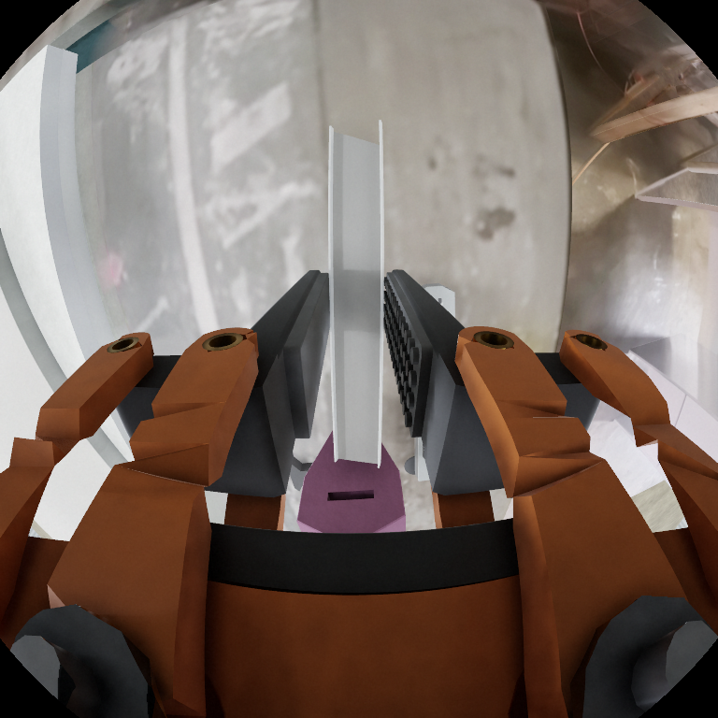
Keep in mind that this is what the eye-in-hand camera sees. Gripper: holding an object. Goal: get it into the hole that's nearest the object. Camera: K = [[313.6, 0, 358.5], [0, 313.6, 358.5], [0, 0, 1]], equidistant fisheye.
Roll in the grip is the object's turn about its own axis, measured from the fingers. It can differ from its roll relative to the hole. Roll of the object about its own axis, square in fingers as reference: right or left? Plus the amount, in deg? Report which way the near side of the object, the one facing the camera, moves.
Left, 15°
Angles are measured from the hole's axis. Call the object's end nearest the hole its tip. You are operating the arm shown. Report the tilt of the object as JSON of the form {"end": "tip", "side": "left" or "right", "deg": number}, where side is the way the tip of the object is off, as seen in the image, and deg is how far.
{"end": "tip", "side": "left", "deg": 7}
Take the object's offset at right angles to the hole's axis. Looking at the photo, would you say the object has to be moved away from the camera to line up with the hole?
No
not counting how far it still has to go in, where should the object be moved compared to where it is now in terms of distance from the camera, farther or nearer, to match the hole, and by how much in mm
nearer, 4.5 mm
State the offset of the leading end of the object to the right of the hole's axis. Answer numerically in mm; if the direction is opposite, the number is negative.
+5.5
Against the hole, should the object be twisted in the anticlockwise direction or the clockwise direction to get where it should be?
anticlockwise
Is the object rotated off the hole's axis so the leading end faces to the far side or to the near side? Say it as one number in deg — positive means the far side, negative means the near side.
-10
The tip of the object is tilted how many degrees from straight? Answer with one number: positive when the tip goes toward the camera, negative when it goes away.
+10°
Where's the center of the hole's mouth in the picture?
(350, 495)
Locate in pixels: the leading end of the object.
(357, 462)
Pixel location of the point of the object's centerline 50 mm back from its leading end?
(356, 347)
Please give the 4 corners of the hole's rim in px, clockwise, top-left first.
(328, 492), (373, 489), (374, 498), (327, 500)
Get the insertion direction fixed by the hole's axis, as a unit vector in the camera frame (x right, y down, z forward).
[0.10, 0.89, 0.44]
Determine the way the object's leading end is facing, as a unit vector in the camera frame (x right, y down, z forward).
[0.00, 0.96, 0.26]
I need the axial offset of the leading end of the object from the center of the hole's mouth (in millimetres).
15.6 mm
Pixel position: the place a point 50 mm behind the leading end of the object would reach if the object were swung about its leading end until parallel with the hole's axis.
(341, 357)
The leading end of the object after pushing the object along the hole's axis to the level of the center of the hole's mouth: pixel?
(361, 486)
